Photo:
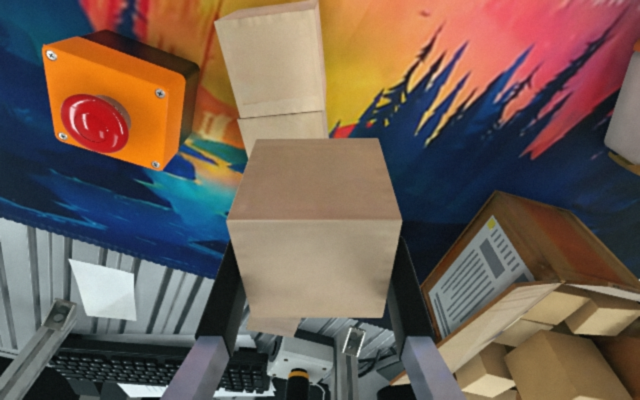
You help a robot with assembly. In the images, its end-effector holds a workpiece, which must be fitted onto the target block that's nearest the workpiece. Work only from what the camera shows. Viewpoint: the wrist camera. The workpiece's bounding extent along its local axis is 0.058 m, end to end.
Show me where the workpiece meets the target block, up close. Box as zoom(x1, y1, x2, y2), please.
zoom(120, 0, 430, 310)
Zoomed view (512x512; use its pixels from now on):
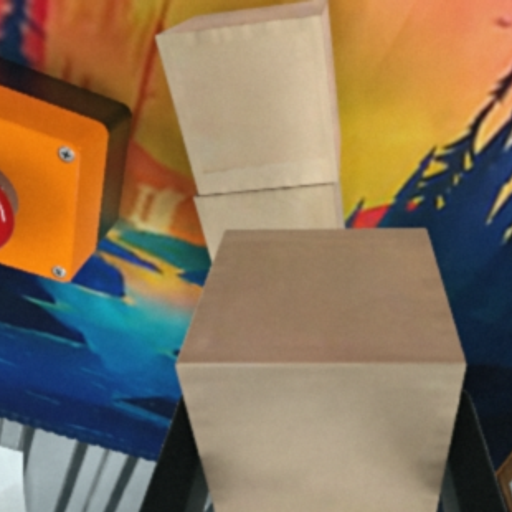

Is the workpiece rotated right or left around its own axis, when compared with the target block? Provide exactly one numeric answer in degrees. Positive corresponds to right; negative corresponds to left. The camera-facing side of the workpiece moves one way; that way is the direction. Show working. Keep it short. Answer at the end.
Across its leading end, its midline runs from (236, 310) to (417, 309)
Matched to the target block, that would run from (238, 317) to (417, 301)
So it's rolled about 6° right
Answer: 6

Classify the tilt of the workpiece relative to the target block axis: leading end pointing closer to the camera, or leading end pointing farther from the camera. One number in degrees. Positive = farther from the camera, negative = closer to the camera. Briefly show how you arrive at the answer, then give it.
Leading end at (326, 309)
50 mm back along its center line: (323, 429)
If it were straight, that would be at (320, 426)
The difference has a component of 2.7 px farther from the camera
At about 2.79 px/mm, that's 2.7 / 2.79 = 1.0 mm
Its rear end leans asin(1.0 / 50) = 1° that way, so its leading end points closer to the camera
Answer: -1

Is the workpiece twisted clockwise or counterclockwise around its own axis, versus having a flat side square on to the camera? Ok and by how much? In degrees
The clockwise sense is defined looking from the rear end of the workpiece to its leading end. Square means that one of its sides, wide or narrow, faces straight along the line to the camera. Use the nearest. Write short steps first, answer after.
Across its leading end, its midline runs from (236, 310) to (417, 309)
Square to the camera, that would run from (236, 307) to (417, 312)
So it's rolled about 2° counterclockwise
Answer: Counterclockwise, 2°

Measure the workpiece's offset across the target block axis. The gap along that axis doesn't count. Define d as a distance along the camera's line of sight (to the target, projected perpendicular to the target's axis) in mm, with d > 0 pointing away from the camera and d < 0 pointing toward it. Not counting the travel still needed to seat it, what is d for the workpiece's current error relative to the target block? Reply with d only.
-19.4
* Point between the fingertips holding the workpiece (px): (325, 409)
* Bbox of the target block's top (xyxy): [192, 183, 347, 313]
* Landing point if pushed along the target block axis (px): (331, 222)
